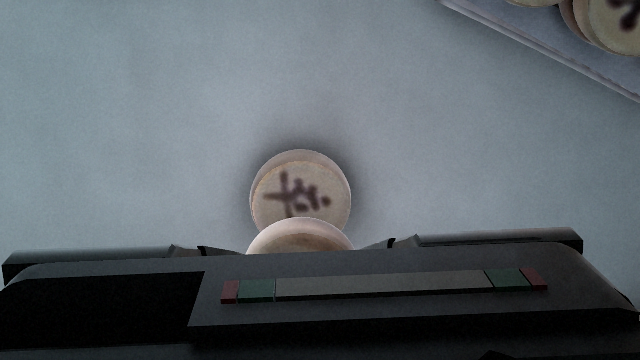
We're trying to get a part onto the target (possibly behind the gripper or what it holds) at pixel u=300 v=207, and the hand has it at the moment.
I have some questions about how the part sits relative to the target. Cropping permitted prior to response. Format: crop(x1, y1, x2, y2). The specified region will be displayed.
crop(120, 70, 410, 360)
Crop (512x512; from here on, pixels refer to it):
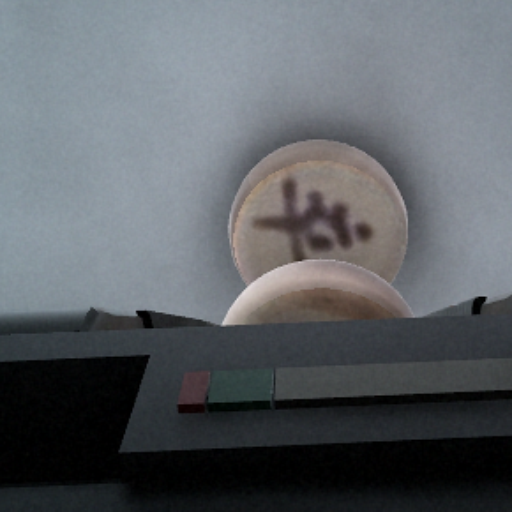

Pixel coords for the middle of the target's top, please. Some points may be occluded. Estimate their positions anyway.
(319, 242)

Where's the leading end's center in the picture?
(319, 349)

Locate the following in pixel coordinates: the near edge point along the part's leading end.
(315, 255)

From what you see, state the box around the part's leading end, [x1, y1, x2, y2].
[218, 255, 420, 438]

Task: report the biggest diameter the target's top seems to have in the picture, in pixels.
176 px

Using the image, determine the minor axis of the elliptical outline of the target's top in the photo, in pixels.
160 px

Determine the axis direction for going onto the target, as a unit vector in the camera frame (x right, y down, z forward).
[-0.04, -0.35, 0.94]

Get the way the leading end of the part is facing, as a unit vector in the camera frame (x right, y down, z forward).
[-0.03, -0.33, 0.94]

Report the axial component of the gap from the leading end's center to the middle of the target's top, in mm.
26 mm

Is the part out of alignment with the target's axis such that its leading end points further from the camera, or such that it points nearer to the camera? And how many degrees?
Further, 1°

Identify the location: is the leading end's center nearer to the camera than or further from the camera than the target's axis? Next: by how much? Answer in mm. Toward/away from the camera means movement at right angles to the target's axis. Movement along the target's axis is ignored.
Further, 4 mm

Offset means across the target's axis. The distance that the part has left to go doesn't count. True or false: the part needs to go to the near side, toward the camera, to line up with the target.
True
